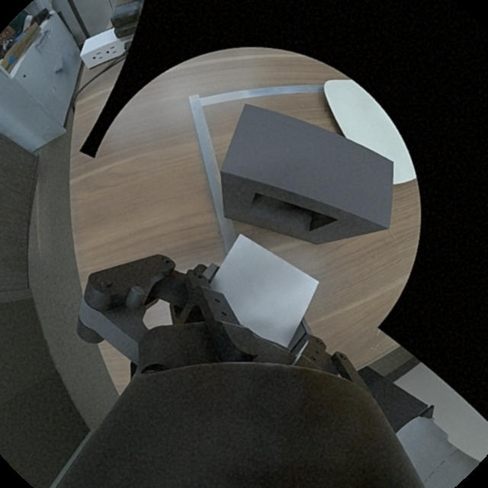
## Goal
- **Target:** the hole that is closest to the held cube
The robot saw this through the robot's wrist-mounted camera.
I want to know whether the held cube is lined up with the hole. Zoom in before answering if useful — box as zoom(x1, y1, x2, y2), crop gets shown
zoom(170, 170, 370, 370)
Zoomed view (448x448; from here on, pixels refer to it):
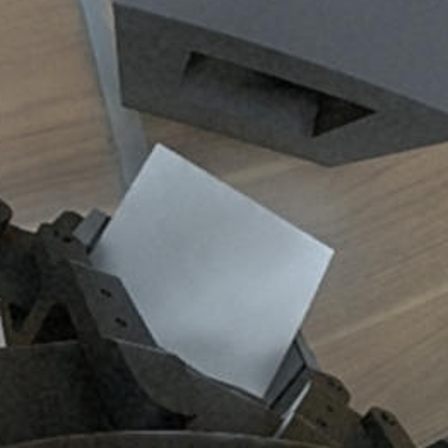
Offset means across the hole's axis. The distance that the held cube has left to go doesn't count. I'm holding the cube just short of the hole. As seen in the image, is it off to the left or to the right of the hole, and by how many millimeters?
To the left, 6 mm
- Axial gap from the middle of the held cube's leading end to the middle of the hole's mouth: 46 mm
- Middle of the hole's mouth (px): (263, 102)
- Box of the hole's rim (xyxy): [173, 50, 378, 138]
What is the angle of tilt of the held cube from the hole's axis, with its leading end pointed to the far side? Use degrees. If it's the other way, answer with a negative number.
+14
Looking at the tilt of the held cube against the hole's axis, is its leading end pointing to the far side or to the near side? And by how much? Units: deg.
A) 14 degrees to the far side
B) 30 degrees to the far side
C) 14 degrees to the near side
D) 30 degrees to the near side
A
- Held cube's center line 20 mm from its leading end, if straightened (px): (204, 267)
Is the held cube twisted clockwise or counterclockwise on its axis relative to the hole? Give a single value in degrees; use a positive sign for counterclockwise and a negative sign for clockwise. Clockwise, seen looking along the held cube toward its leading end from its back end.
-3
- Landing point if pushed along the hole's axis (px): (250, 95)
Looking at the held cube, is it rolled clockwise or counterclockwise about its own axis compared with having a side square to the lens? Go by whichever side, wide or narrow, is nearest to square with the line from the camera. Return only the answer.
Clockwise
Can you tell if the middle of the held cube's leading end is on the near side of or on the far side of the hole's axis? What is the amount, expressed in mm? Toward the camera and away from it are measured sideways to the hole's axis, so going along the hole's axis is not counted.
Can't tell exactly from this view: probably between 12 mm to the near side and 1 mm to the near side. I'd look again from closer, or from another side.
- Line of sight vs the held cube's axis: 74 degrees
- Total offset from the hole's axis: 7 mm
